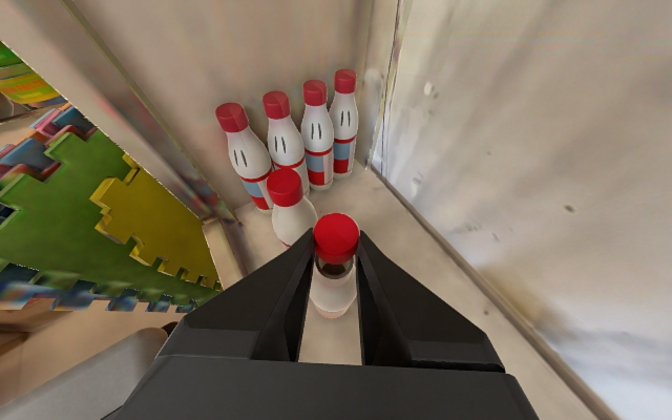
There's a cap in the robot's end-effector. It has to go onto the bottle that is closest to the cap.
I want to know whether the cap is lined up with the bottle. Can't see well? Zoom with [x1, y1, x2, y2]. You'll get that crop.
[270, 190, 400, 320]
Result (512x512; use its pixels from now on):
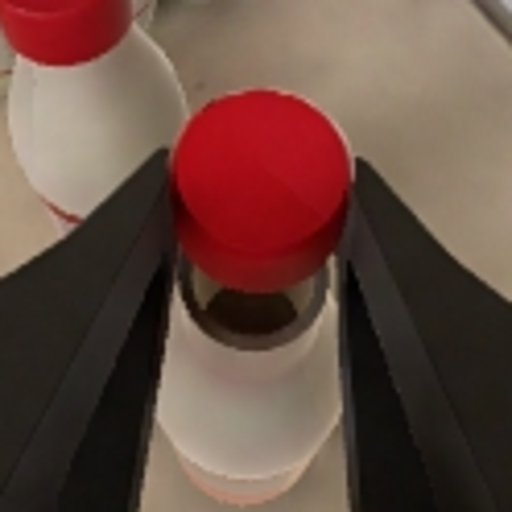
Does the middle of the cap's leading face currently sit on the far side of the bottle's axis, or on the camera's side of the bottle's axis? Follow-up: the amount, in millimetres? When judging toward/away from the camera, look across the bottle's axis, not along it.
9.4 mm to the far side
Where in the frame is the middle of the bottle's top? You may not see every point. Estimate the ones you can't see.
(253, 273)
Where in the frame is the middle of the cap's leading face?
(259, 206)
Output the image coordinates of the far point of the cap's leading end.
(264, 128)
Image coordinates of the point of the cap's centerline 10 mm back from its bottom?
(261, 178)
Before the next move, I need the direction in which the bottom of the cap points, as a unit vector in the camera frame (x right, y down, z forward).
[-0.03, 0.51, 0.86]
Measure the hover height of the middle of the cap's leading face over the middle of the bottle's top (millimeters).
1.6
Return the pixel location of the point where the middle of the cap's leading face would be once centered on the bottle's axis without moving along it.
(254, 269)
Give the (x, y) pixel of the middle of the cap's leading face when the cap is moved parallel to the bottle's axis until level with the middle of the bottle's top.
(258, 210)
